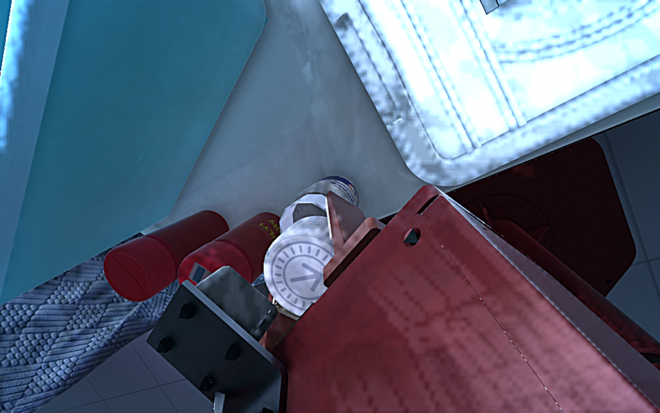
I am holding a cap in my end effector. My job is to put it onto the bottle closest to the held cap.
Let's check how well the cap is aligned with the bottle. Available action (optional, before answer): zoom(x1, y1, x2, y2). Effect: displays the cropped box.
zoom(250, 160, 440, 350)
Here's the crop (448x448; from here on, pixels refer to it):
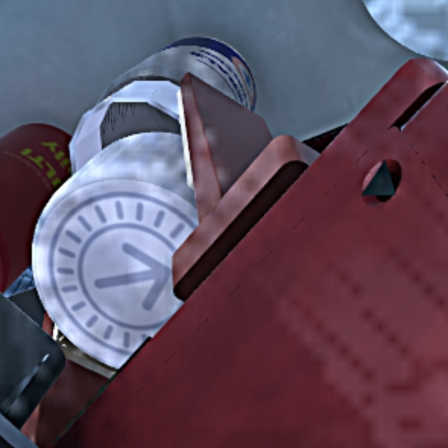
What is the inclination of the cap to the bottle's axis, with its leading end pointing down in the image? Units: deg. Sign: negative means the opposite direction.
+1
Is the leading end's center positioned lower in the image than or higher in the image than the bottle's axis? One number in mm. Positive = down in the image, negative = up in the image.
+2.6
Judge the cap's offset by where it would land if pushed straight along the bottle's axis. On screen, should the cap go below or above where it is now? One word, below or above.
above
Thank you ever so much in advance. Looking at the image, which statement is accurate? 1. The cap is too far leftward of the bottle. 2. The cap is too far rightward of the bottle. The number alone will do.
2
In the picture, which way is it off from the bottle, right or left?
right
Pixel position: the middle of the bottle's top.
(135, 164)
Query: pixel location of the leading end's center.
(165, 227)
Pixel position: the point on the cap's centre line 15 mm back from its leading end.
(145, 257)
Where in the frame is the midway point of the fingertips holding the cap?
(158, 183)
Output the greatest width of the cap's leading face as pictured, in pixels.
200
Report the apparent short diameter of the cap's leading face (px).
176
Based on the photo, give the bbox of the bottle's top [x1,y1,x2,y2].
[70, 96, 203, 229]
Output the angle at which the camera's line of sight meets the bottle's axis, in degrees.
28
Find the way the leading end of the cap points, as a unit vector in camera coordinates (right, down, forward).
[0.24, -0.25, 0.94]
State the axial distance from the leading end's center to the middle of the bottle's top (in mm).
30.7
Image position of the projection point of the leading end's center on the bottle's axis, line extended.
(94, 209)
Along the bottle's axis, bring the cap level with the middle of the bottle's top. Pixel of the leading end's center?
(195, 178)
